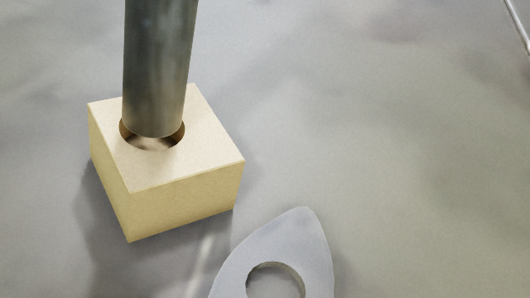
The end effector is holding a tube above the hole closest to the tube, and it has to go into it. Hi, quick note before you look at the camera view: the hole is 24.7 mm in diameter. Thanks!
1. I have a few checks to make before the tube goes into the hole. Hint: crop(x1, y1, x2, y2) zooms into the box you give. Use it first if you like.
crop(0, 0, 250, 250)
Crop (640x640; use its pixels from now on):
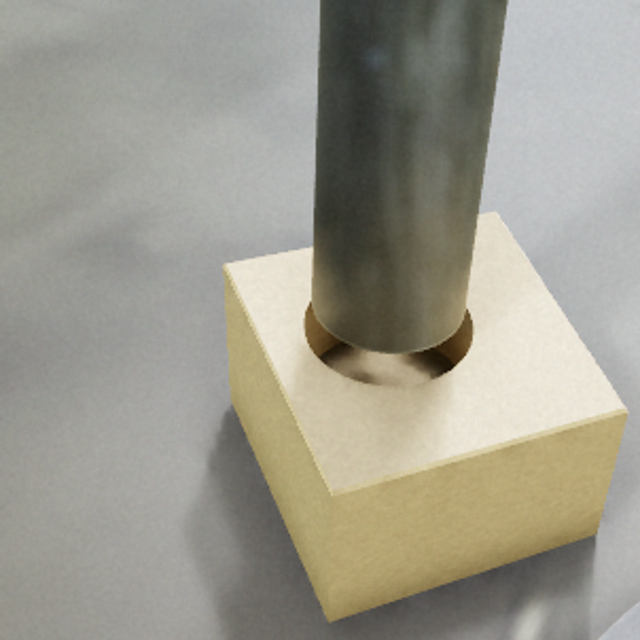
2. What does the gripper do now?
It's lined up and straight, so slide it straight in.
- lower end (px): (389, 302)
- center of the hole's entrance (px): (389, 325)
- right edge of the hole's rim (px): (473, 331)
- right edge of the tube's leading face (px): (465, 309)
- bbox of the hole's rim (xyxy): [304, 269, 473, 386]
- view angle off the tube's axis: 48°
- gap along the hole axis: 4.6 mm
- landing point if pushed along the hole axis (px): (387, 325)
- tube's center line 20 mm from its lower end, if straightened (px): (395, 196)
